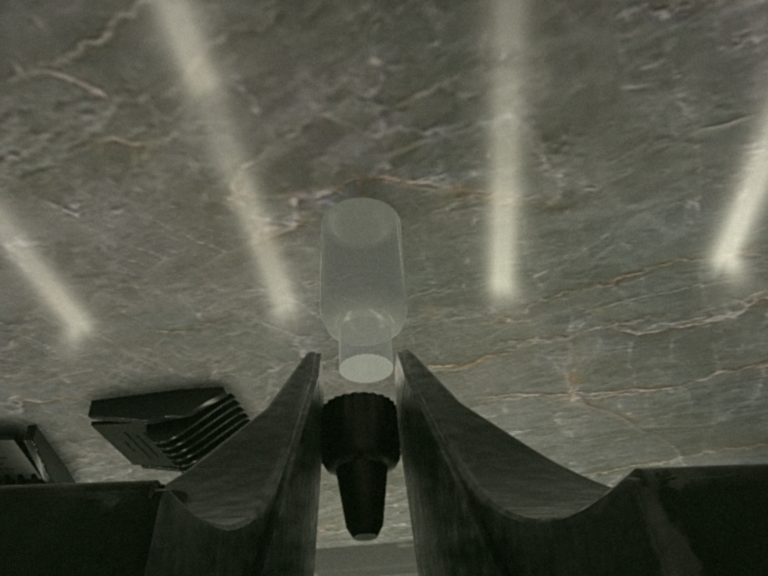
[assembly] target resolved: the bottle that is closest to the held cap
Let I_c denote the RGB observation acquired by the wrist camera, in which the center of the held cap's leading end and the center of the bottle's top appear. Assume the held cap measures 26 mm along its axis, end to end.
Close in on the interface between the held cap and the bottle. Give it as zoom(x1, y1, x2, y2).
zoom(190, 296, 470, 576)
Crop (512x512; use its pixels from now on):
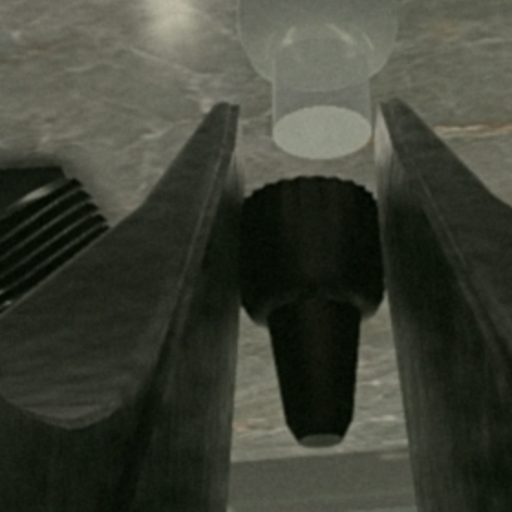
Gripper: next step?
Tilt the held cap's back end 2.3 deg nearer to the camera, pivoting on its leading end. Move the held cap 0.0018 m to the right and 0.0034 m further from the camera. Then push it straight on.
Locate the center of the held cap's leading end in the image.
(308, 207)
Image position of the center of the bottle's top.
(322, 133)
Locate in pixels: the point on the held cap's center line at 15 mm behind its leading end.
(315, 338)
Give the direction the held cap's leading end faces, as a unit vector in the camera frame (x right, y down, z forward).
[-0.07, -0.81, 0.59]
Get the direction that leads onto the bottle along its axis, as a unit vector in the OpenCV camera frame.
[-0.05, -0.78, 0.62]
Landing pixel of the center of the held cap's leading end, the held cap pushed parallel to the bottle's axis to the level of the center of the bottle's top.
(306, 118)
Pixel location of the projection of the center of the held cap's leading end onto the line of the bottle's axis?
(325, 221)
